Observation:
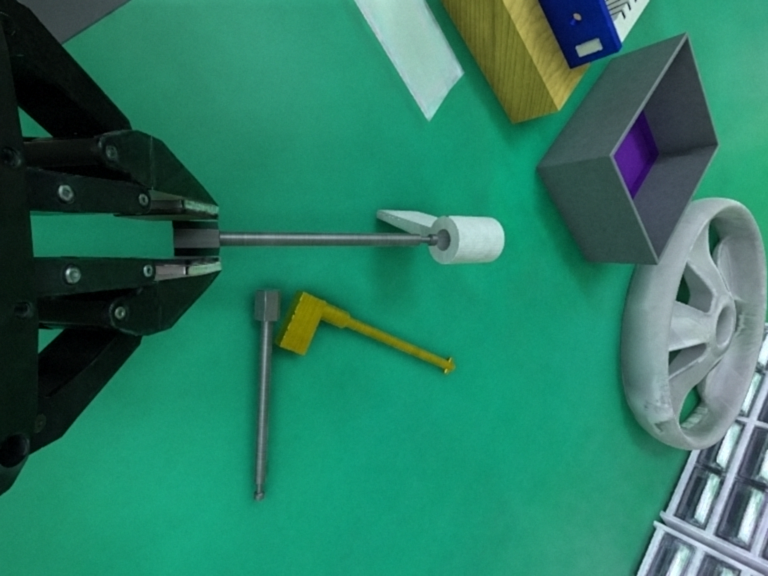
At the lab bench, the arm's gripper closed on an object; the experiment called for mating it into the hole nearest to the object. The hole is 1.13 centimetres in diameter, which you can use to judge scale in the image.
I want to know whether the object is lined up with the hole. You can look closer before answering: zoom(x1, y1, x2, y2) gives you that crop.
zoom(370, 200, 470, 300)
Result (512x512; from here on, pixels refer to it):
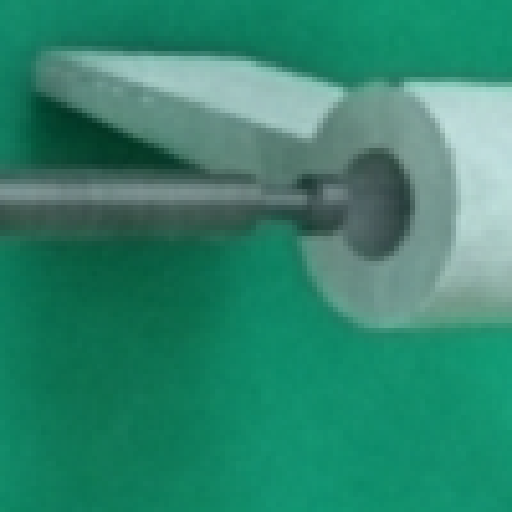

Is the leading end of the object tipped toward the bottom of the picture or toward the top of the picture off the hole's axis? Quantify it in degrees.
0°

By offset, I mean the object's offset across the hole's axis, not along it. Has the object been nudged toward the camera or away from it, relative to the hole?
Toward it

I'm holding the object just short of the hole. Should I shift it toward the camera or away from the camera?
I should shift it away from the camera.

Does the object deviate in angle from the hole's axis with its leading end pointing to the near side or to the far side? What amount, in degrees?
7° to the near side

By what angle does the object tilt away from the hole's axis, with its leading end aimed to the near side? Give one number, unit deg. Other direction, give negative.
7

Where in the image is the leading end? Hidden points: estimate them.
(336, 204)

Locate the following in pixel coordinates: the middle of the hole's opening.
(374, 204)

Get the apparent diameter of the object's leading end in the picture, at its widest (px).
62

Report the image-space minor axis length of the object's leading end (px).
34

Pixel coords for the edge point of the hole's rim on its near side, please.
(413, 204)

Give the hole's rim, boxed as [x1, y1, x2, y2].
[337, 147, 412, 261]

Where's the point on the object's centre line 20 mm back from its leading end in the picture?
(156, 204)

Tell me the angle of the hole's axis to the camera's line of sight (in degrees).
48

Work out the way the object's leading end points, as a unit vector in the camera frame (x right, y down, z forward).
[0.89, -0.05, 0.45]

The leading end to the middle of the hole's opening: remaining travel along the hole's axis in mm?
6.3 mm

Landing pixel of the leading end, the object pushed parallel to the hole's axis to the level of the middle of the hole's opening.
(386, 204)

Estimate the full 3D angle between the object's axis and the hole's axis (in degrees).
7
